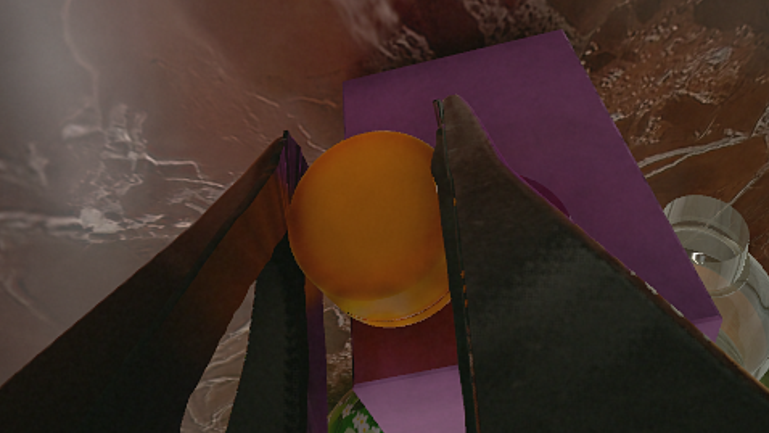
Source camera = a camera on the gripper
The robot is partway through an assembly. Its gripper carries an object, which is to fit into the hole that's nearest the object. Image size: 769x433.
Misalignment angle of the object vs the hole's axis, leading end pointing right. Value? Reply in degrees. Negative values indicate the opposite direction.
4
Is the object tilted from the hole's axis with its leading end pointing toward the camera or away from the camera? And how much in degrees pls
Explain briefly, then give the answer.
If it were straight, the object would be seen about 35° from end-on
It's seen about 26° from end-on
Its rear end leans 35 - 26 = 9° toward the camera, so its leading end points away from the camera
Answer: away, 9°
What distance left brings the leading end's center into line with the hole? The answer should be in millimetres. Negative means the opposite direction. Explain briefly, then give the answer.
Leading end at (394, 242), hole at (492, 234)
Gap along the axis ≈ 9.3 mm
Pushed straight in, it lands at (405, 267)
Its miss has a component of 93.1 px left
Scale that way ≈ 5.0 px/mm
Offset = 93.1 / 5.0 = 18.6 mm
Answer: -18.6
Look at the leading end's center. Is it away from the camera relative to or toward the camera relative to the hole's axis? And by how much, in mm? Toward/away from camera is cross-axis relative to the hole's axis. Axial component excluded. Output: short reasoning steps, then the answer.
Leading end at (394, 242), hole at (492, 234)
Gap along the axis ≈ 9.3 mm
Pushed straight in, it lands at (405, 267)
Its miss has a component of 6.9 px toward the camera
Scale that way ≈ 4.43 px/mm
Offset = 6.9 / 4.43 = 1.6 mm
Answer: toward, 1.6 mm
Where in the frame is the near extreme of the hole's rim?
(520, 307)
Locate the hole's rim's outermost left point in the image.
(416, 257)
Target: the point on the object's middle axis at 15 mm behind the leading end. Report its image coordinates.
(371, 209)
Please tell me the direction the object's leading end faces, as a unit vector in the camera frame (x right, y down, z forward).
[0.26, 0.58, 0.77]
